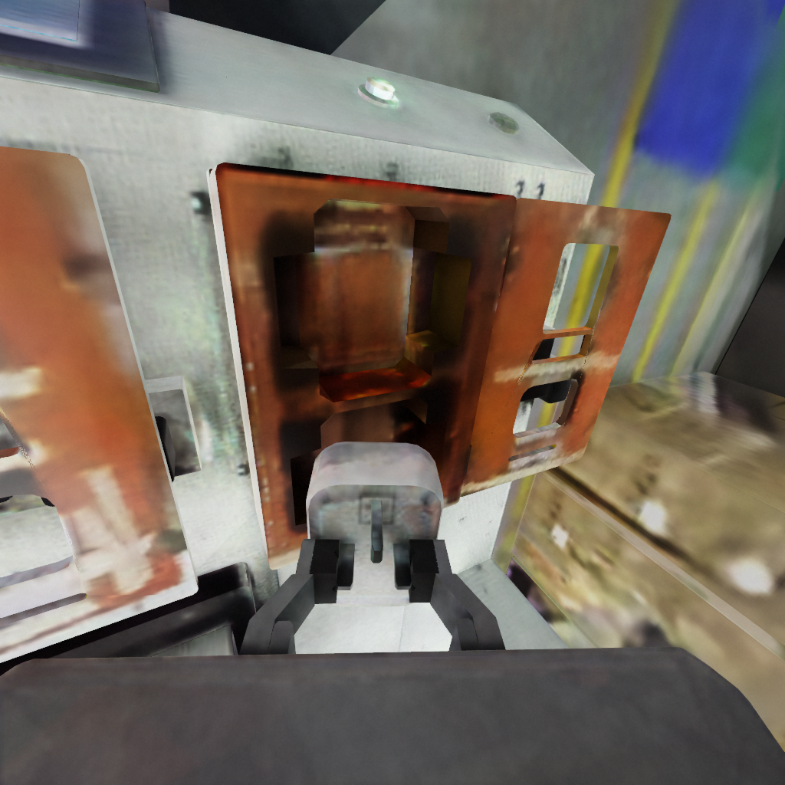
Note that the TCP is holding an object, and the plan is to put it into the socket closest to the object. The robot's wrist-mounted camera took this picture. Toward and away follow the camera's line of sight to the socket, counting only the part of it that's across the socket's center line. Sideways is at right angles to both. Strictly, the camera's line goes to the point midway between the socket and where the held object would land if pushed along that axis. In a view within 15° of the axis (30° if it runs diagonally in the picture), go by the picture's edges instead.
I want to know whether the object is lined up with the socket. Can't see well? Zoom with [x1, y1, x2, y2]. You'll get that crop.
[190, 330, 550, 690]
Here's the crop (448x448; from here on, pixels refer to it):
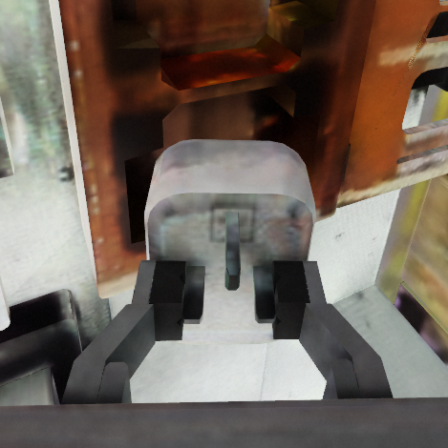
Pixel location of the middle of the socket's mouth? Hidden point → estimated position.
[230, 175]
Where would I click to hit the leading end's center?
[227, 215]
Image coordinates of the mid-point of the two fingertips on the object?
[229, 269]
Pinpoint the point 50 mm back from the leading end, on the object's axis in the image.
[228, 336]
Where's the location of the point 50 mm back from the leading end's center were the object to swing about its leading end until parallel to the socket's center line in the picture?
[294, 320]
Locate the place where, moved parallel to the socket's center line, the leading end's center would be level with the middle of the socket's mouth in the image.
[207, 183]
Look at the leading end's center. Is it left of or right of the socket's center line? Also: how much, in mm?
Left, 10.2 mm
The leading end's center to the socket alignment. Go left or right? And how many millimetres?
Right, 10.2 mm
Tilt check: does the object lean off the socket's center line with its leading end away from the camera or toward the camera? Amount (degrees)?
Away, 11 deg
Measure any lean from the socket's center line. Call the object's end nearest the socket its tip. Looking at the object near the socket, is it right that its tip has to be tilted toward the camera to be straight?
Yes
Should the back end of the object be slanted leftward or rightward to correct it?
It should be slanted rightward.
